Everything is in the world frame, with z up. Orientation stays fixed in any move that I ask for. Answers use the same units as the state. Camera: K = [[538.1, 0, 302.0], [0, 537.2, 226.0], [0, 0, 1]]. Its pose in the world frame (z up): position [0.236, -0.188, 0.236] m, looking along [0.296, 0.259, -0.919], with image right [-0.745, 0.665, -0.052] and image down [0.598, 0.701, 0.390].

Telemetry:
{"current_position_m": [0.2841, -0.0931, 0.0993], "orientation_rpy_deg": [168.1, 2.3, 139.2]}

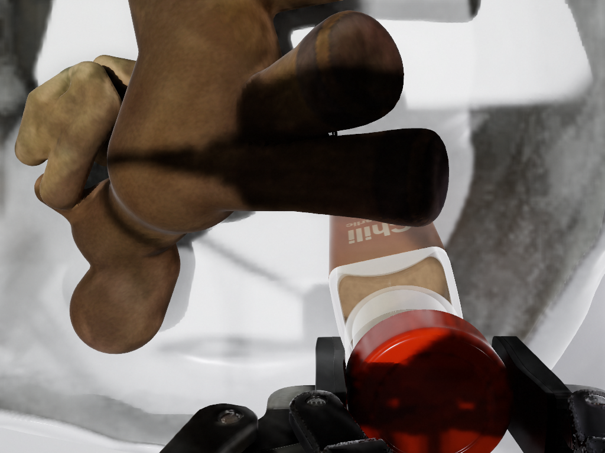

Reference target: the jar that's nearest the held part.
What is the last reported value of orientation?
[168.1, 2.3, 139.2]
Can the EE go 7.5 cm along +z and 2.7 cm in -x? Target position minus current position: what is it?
[-0.0270, 0.0000, 0.0750]
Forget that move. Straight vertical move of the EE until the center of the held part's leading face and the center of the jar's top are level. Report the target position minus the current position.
[0.0000, 0.0000, -0.0096]
